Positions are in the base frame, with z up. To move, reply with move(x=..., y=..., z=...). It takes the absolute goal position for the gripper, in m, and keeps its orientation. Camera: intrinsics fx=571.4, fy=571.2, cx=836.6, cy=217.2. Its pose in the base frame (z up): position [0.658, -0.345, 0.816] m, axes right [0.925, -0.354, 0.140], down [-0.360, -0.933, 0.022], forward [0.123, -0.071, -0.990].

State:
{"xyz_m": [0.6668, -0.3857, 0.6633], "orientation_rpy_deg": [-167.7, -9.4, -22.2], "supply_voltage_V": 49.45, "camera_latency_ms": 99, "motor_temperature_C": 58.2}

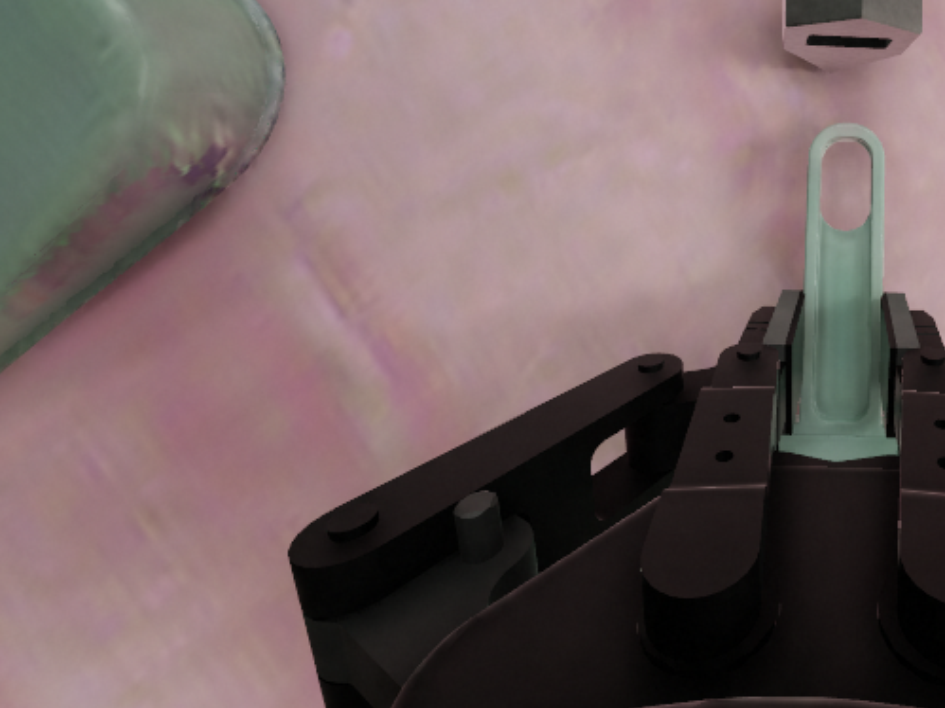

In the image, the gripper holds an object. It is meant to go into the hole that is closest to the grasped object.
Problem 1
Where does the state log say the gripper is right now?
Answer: [0.6668, -0.3857, 0.6633]
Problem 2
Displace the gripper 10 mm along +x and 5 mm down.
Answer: move(x=0.6768, y=-0.3857, z=0.6583)
